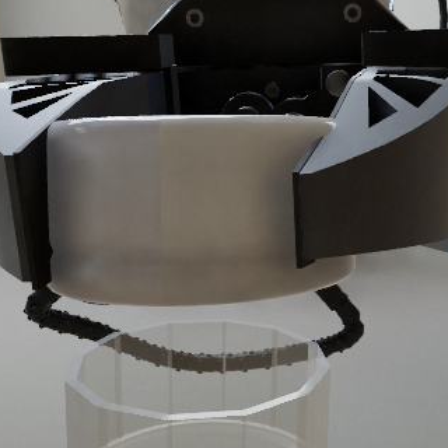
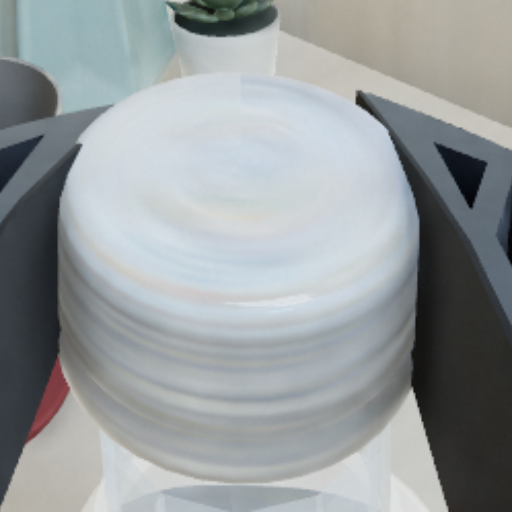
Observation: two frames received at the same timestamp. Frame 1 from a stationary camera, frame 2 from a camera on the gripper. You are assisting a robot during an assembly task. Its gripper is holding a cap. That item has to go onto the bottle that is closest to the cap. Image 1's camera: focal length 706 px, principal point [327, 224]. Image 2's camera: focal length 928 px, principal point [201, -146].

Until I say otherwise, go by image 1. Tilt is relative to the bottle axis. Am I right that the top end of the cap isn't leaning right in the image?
Yes
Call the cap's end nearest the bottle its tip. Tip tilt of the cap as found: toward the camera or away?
As found, the tip is tilted 5° toward the camera.
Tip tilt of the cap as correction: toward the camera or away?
As correction, the tip should be tilted 5° away from the camera.
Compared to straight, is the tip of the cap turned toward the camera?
Yes
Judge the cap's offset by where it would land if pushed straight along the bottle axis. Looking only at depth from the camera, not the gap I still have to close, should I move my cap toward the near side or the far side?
Toward the near side.
